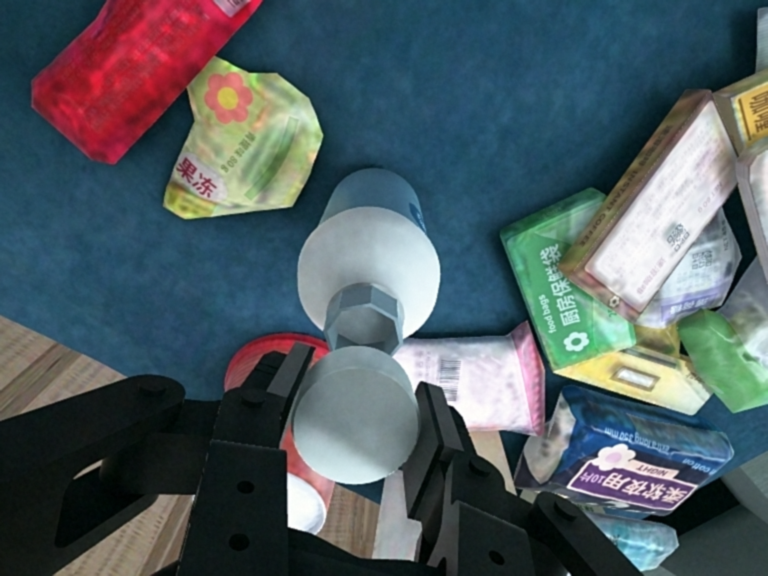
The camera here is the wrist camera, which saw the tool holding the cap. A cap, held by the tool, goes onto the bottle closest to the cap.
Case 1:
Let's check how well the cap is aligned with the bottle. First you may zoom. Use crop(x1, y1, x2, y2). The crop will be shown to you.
crop(240, 270, 450, 480)
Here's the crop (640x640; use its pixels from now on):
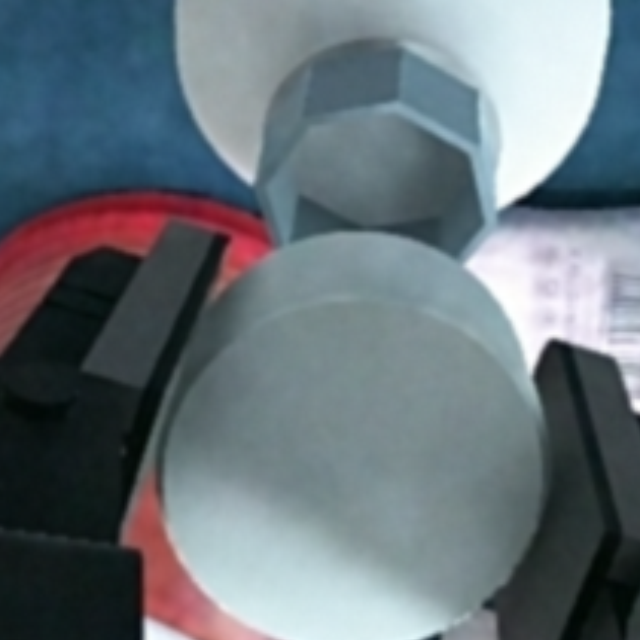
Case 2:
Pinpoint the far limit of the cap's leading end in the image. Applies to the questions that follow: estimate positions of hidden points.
(343, 558)
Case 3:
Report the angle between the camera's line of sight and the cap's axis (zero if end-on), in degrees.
25
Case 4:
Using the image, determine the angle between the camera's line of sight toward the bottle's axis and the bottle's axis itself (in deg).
35
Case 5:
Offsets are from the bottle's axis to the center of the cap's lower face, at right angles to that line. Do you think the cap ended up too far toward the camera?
No
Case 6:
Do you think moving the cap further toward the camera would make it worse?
No
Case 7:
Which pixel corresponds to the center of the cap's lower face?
(356, 398)
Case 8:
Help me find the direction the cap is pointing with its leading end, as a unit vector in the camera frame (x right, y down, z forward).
[-0.05, -0.16, 0.98]
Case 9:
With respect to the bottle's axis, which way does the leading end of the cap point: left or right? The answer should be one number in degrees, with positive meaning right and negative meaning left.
-2
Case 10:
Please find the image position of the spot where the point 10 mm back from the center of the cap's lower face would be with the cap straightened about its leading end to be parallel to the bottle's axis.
(349, 472)
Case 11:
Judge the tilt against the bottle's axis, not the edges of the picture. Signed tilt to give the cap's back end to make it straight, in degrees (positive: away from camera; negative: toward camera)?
+19°
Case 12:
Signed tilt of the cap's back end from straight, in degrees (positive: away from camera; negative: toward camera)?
-19°
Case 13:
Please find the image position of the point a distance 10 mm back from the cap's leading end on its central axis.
(355, 444)
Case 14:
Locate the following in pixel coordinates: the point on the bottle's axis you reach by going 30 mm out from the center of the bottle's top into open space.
(361, 376)
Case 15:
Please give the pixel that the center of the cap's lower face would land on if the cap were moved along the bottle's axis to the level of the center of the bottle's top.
(372, 225)
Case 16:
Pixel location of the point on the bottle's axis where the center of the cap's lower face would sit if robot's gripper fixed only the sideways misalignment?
(360, 377)
